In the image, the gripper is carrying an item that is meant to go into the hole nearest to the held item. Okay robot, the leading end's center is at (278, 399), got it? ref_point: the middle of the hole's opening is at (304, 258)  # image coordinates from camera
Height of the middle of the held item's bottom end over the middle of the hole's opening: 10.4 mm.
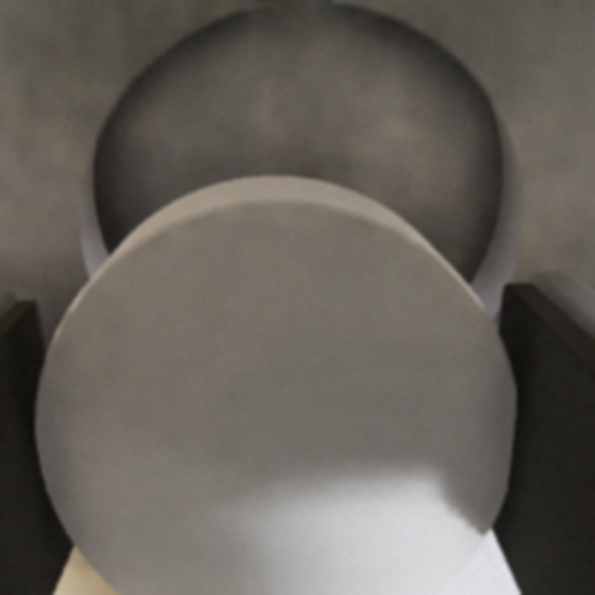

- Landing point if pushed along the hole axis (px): (277, 352)
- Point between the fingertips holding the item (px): (280, 409)
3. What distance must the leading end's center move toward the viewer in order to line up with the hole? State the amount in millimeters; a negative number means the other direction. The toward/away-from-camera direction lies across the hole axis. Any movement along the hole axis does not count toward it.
13
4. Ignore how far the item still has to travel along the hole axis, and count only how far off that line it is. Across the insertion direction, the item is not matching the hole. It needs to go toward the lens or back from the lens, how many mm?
Toward the lens, 13 mm.
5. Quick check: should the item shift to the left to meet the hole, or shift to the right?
It should shift to the right.
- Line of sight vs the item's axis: 20°
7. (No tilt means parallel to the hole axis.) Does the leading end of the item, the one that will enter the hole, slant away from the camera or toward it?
away
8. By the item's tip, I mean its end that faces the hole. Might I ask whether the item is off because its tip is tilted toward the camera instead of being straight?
No
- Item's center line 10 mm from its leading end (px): (280, 428)
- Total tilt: 17°
